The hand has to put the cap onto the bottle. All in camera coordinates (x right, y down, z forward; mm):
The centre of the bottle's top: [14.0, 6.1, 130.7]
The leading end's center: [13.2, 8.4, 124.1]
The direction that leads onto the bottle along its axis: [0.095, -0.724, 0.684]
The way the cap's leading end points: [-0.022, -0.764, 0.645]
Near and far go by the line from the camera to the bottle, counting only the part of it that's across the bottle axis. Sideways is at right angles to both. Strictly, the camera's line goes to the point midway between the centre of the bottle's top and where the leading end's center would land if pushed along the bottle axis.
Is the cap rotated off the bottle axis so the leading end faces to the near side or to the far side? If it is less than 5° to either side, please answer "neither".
neither
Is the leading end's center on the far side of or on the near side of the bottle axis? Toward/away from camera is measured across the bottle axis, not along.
Near side
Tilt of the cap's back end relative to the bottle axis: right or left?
Right
